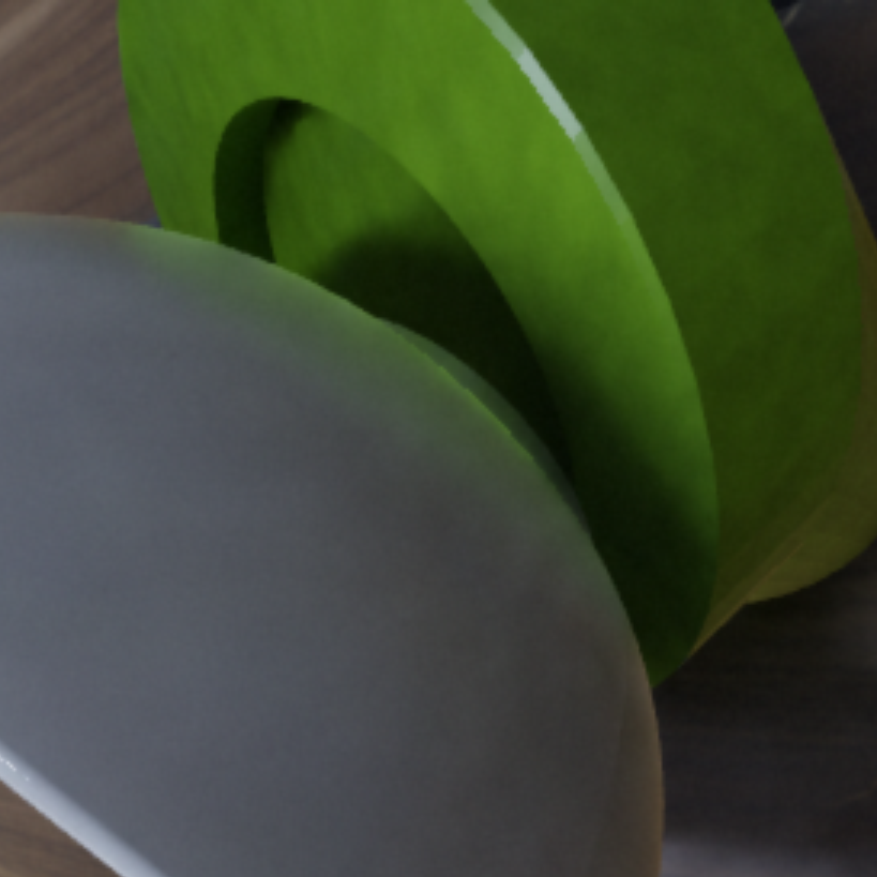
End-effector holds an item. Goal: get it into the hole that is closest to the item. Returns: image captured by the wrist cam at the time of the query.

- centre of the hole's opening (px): (384, 397)

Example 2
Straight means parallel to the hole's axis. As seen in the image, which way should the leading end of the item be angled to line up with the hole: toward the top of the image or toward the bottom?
bottom

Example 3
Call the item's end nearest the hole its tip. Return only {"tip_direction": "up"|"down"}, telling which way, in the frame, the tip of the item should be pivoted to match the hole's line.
{"tip_direction": "down"}
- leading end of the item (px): (439, 486)
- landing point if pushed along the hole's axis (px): (459, 470)
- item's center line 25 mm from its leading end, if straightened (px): (316, 580)

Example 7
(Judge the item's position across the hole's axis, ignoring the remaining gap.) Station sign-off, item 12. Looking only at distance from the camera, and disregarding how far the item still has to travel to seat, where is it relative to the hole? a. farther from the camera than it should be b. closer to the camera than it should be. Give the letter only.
b

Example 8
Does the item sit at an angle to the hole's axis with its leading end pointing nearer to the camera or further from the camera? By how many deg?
2.6 deg further

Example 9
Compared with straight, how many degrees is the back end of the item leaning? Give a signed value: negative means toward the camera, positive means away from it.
-2.6°
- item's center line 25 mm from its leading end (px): (333, 597)
